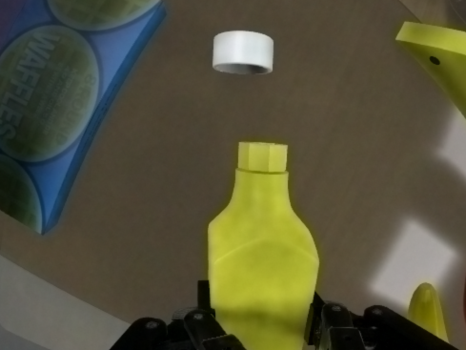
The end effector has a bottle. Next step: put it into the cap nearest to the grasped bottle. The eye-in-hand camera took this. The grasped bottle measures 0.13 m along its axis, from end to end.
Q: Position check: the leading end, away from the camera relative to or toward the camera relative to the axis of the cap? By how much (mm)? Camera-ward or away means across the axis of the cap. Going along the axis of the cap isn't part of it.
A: Unclear from this view: probably between 7.0 mm toward and 4.0 mm away. A closer look or another angle would help.
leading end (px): (263, 143)
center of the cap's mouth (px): (242, 69)
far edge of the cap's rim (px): (243, 73)
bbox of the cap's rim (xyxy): [216, 63, 268, 73]
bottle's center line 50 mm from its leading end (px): (257, 249)
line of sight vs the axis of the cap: 79°
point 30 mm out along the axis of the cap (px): (240, 133)
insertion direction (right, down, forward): [0.03, -0.93, -0.37]
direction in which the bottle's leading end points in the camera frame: [0.02, -0.93, -0.37]
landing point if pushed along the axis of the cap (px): (267, 68)
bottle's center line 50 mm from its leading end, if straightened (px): (255, 248)
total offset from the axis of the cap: 11.6 mm
